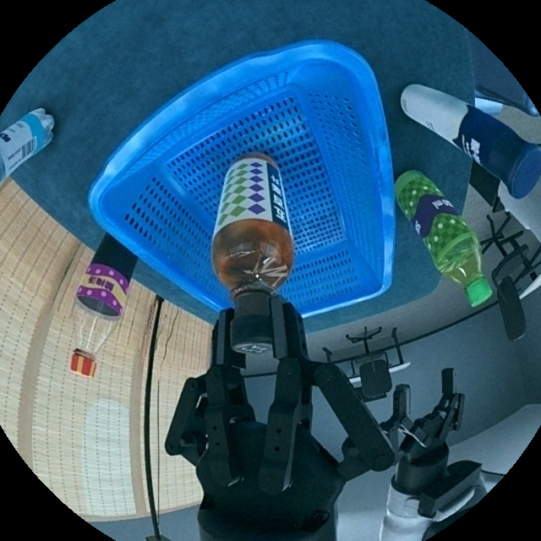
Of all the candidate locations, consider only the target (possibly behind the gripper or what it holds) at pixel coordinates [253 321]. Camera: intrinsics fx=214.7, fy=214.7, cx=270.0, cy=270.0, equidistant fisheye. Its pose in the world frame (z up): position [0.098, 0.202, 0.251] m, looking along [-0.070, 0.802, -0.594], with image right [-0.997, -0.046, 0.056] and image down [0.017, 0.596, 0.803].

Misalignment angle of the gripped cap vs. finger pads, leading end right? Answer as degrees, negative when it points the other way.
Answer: 0.3

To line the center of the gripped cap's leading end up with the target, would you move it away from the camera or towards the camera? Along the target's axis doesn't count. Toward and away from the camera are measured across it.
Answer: away

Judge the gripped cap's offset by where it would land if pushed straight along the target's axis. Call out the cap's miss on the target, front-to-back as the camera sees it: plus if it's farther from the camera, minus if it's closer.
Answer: -3.3 mm

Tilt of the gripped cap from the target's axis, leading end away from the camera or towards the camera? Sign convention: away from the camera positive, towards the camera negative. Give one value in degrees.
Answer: -1.4

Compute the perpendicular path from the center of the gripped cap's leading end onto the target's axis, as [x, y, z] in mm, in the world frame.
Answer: [0.8, 3.3, 0.0]

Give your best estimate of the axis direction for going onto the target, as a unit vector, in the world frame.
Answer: [0.00, 0.00, -1.00]

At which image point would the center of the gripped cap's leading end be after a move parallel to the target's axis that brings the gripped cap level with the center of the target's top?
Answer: (254, 319)

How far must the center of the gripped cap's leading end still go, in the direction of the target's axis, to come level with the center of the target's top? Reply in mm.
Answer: 3.0 mm

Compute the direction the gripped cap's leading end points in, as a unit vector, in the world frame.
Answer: [0.00, -0.02, -1.00]

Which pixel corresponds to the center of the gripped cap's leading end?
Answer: (255, 323)

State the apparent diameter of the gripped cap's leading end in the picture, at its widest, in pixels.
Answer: 49

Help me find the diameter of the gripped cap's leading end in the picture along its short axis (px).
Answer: 18

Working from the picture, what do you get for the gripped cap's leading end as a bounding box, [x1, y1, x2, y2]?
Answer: [230, 313, 279, 331]
